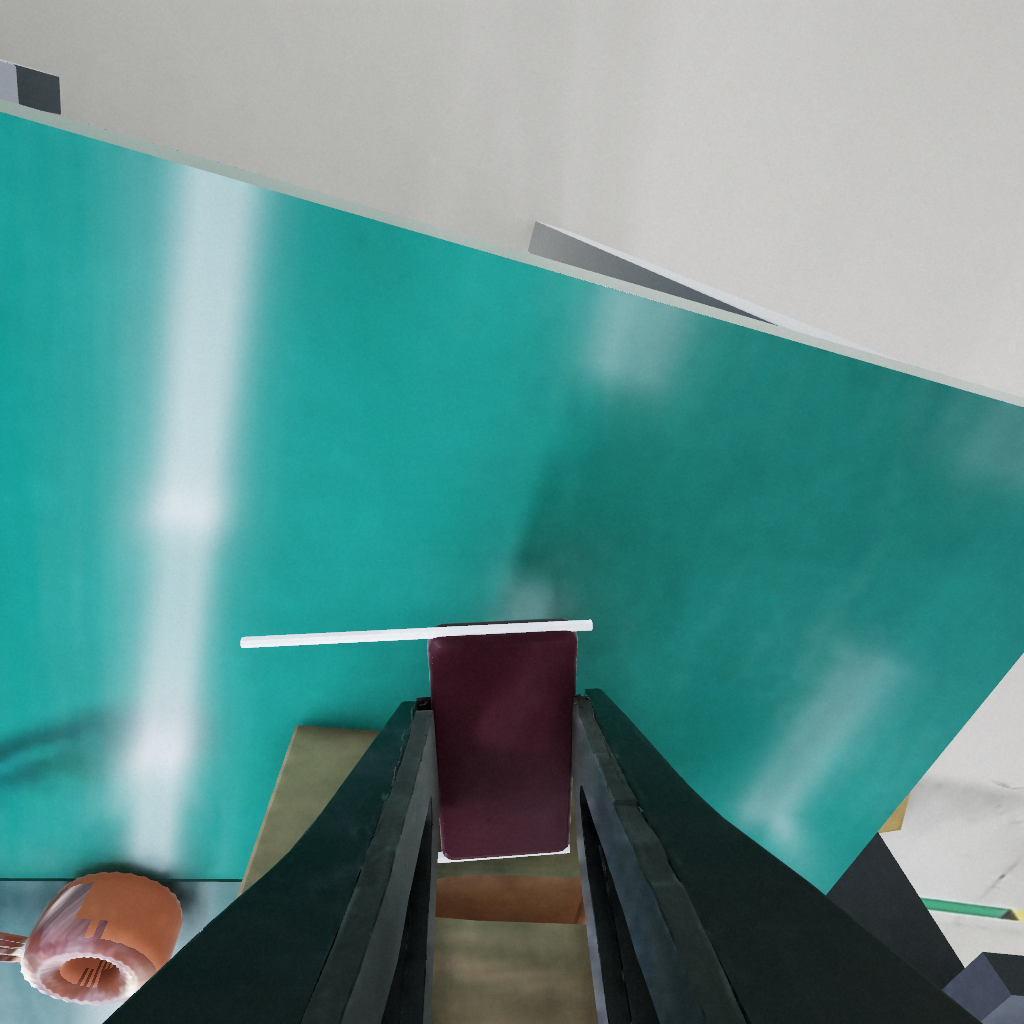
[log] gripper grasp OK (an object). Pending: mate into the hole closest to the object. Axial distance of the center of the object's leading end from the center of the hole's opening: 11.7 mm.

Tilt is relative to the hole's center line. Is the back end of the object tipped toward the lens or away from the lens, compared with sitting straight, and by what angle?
Away from the lens, 8°

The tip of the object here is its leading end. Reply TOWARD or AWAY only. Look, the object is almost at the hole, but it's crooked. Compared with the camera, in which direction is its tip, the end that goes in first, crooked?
TOWARD

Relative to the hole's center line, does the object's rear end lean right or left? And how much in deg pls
10 degrees left

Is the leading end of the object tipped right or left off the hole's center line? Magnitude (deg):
10 degrees right
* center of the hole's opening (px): (467, 895)

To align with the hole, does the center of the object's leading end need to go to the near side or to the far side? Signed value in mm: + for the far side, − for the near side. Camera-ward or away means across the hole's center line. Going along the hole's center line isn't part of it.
2.0

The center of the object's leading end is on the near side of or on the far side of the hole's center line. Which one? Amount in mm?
2.0 mm to the near side
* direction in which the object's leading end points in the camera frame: [0.02, 0.95, 0.31]
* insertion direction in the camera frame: [-0.15, 0.88, 0.45]
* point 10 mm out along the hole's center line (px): (473, 861)

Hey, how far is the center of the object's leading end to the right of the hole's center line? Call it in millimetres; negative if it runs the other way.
-6.1
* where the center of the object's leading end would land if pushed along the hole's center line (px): (431, 901)
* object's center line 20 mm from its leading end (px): (431, 761)
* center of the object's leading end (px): (437, 859)
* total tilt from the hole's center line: 13 degrees
